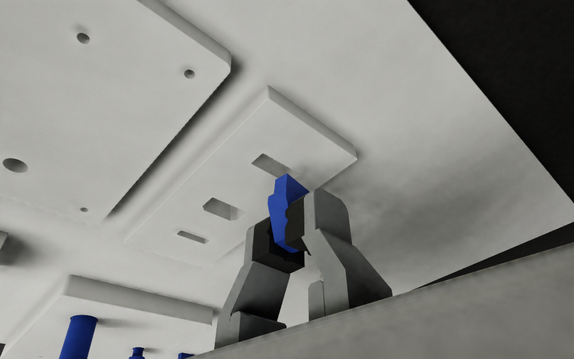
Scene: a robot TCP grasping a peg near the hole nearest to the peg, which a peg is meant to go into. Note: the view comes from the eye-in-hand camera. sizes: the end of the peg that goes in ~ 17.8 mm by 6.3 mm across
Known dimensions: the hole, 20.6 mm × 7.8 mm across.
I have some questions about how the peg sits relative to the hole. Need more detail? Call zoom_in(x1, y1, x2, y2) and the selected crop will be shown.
zoom_in(210, 100, 360, 250)
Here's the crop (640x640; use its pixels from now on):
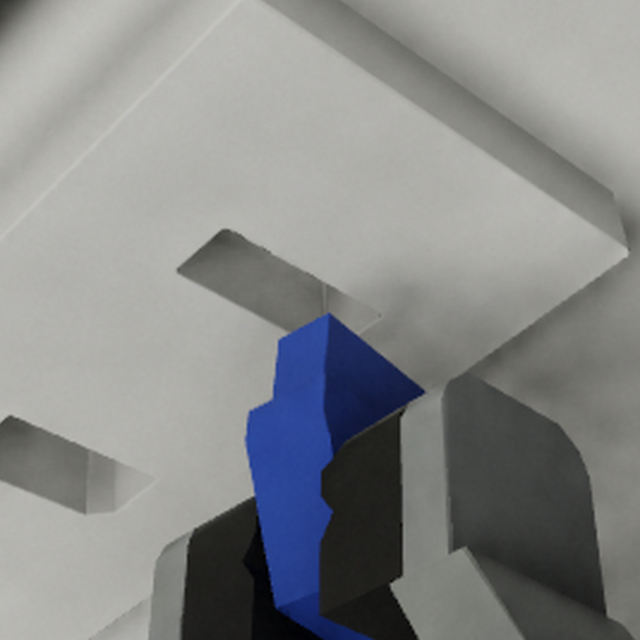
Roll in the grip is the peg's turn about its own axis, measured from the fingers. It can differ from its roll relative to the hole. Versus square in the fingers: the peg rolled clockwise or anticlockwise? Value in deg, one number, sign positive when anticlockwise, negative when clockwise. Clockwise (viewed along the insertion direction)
-6.4
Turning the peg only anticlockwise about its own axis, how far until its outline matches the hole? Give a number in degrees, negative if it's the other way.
7.0
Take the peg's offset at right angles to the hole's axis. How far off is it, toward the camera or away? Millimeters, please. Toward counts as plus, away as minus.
-1.0 mm
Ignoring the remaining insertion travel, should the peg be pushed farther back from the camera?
No.
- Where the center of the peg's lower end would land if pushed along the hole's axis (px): (355, 293)
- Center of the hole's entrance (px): (281, 294)
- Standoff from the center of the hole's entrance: 10.6 mm
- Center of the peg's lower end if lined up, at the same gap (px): (287, 377)
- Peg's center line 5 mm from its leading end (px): (362, 417)
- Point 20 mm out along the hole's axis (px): (294, 457)
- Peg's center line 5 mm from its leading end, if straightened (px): (370, 417)
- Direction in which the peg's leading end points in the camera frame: [0.06, -0.76, 0.65]
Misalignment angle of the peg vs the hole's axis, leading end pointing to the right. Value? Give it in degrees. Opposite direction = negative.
8.2
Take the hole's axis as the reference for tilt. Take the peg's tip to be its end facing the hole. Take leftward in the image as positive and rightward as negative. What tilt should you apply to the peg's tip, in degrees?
8.2°
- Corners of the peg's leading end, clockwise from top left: (277, 339), (329, 312), (449, 410), (398, 433)
